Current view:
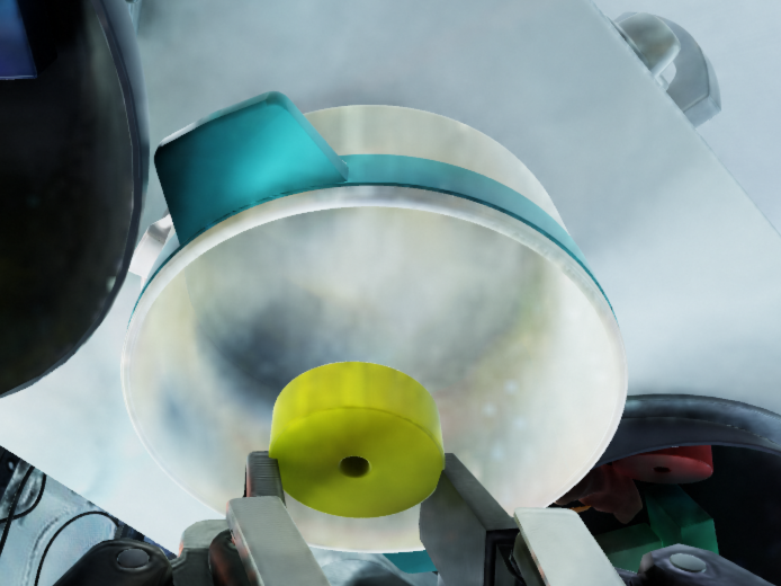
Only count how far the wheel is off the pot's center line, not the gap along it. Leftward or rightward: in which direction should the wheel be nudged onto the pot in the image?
Rightward
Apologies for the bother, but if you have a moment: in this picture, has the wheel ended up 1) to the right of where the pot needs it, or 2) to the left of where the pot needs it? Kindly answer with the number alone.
2
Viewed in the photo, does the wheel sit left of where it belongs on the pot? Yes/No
Yes
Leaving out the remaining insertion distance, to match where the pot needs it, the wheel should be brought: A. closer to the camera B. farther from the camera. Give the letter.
B
